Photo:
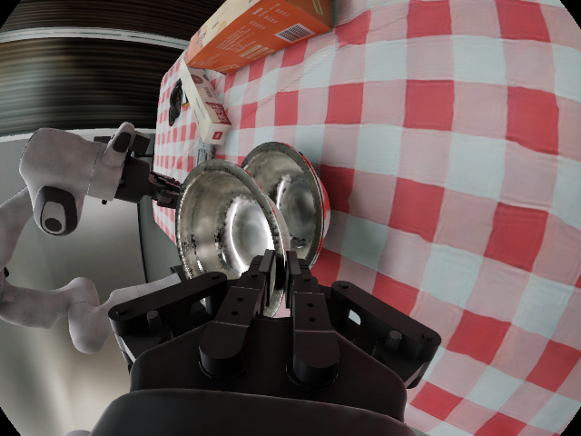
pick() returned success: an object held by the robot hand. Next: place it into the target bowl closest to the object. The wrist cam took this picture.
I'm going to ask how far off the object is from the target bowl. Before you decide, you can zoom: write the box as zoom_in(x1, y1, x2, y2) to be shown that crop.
zoom_in(160, 100, 420, 360)
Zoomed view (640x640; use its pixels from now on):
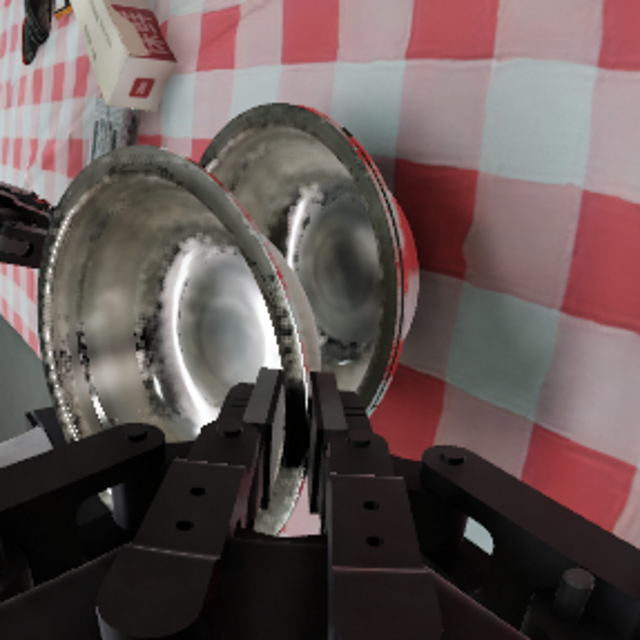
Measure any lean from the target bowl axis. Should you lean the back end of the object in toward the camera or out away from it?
away
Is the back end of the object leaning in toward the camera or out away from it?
toward
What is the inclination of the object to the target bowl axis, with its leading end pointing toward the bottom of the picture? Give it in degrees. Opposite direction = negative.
-3
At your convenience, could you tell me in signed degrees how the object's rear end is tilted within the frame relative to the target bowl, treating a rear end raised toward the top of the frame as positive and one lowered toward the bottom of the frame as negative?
-3°
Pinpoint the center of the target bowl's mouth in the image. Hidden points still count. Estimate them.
[264, 278]
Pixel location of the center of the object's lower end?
[233, 339]
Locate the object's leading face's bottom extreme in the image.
[252, 435]
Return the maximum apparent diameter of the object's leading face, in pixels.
199 px
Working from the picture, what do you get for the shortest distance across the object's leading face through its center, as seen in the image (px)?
139 px
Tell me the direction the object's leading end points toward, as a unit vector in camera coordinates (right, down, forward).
[0.58, -0.13, 0.80]
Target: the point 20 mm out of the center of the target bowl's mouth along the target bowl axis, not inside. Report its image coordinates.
[220, 282]
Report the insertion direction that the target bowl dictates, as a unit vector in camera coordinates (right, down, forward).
[0.74, -0.10, 0.67]
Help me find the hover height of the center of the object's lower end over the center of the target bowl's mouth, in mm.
19 mm
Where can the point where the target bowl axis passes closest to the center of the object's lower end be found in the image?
[222, 282]
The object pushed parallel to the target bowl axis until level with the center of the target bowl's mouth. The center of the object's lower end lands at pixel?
[274, 332]
